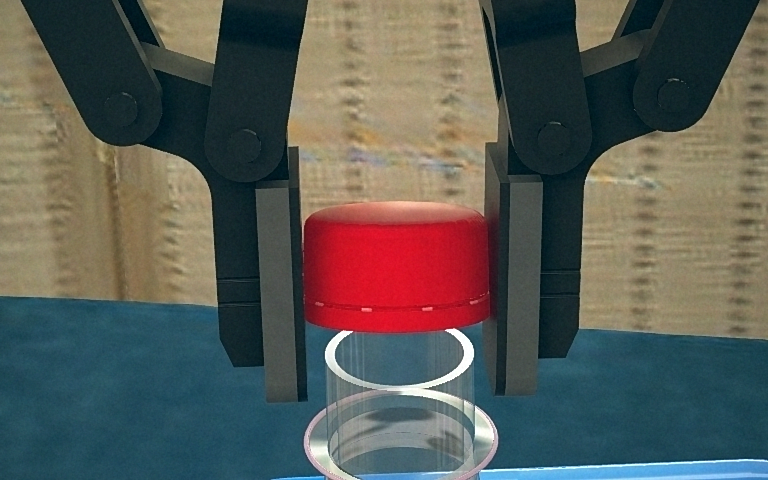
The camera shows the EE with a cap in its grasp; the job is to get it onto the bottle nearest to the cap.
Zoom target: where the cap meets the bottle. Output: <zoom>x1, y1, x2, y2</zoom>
<zoom>270, 140, 610, 480</zoom>
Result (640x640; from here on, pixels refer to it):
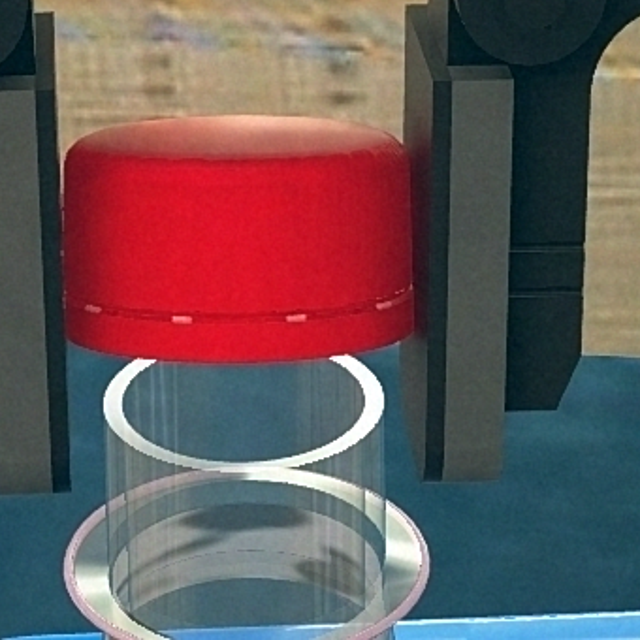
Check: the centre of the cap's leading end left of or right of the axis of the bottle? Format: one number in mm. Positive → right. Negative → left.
-0.3
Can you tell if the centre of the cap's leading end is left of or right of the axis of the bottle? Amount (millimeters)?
left, 0.3 mm
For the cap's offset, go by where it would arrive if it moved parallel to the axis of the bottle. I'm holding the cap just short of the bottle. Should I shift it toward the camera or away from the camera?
I should shift it away from the camera.
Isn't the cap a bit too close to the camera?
Yes
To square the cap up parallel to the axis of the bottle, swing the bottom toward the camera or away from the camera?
away
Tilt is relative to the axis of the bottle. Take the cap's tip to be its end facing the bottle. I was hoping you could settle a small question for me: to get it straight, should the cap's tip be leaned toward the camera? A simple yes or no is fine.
No
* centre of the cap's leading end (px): (238, 329)
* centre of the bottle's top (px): (243, 400)
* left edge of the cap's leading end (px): (62, 332)
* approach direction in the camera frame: [0.02, 0.90, 0.44]
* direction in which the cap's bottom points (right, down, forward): [0.01, 0.99, 0.14]
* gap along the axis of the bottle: 7.7 mm
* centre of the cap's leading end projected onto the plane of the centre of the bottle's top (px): (239, 407)
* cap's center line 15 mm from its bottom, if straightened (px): (234, 174)
